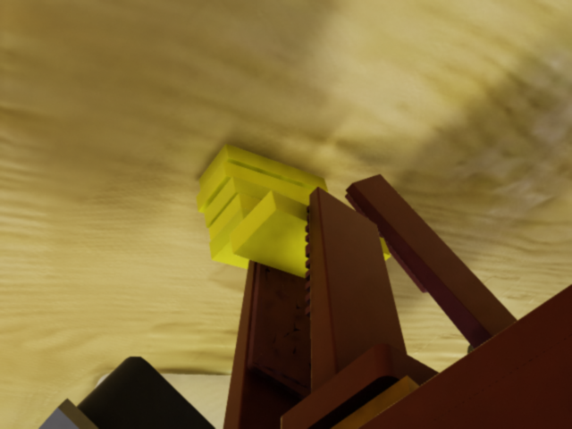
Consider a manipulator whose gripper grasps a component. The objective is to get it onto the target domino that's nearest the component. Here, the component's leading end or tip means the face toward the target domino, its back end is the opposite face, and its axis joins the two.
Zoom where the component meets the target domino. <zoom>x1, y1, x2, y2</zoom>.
<zoom>130, 0, 470, 340</zoom>
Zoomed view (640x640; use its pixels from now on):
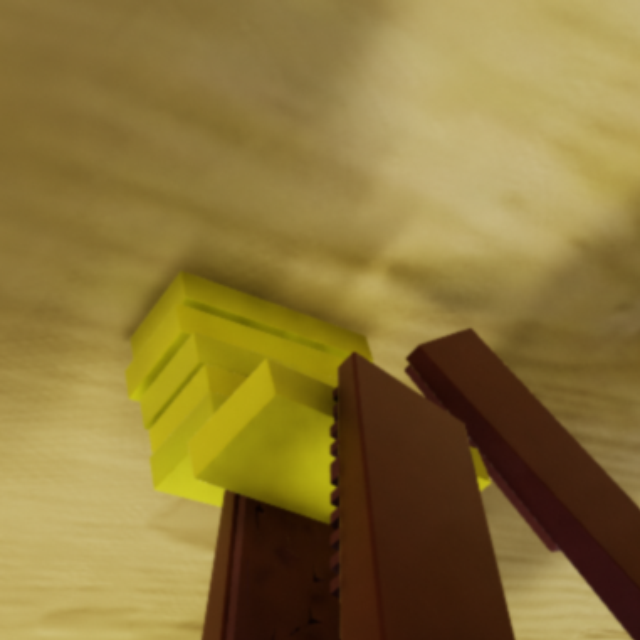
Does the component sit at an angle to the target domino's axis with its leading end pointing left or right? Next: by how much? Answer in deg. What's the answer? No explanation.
Left, 1 degree
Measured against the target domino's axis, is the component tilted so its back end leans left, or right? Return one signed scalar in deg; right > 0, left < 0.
1
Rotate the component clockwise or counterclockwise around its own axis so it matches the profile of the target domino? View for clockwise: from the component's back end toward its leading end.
Counterclockwise
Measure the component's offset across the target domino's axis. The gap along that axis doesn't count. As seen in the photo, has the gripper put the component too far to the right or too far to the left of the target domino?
It has put it too far to the right.
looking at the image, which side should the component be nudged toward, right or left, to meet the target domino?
left
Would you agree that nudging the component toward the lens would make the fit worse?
Yes
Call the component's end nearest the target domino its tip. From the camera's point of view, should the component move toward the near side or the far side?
Toward the far side.
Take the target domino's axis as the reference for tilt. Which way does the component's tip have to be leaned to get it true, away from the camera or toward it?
Toward
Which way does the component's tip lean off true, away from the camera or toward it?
Away
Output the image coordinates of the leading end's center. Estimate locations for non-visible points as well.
[338, 445]
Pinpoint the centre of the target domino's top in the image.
[287, 486]
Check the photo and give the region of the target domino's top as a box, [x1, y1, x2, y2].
[152, 422, 414, 540]
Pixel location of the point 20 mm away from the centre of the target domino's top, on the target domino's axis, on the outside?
[310, 581]
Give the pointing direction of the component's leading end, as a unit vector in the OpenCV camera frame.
[-0.20, -0.72, 0.67]
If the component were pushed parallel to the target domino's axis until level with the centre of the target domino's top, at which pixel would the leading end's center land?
[323, 390]
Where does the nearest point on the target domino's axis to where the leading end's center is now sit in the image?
[300, 540]
